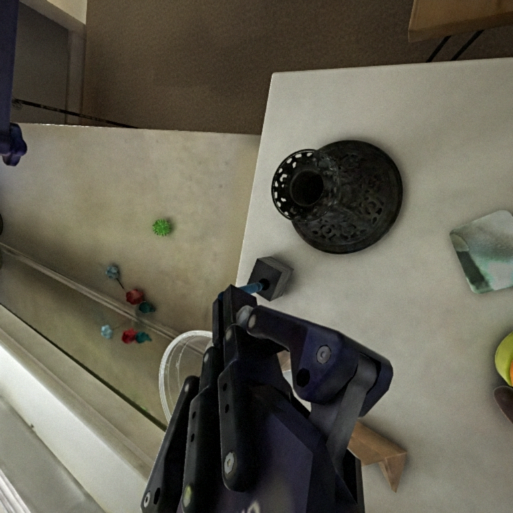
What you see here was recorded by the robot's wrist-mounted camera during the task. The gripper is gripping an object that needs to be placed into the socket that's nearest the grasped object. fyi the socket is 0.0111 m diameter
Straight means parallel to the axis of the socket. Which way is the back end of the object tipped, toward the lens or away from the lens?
Toward the lens

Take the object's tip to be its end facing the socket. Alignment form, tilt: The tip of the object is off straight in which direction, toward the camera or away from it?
The tip is off straight by 11.3° away from the camera.

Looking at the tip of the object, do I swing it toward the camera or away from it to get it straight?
Toward

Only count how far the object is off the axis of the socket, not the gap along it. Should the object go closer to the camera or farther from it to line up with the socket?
Closer
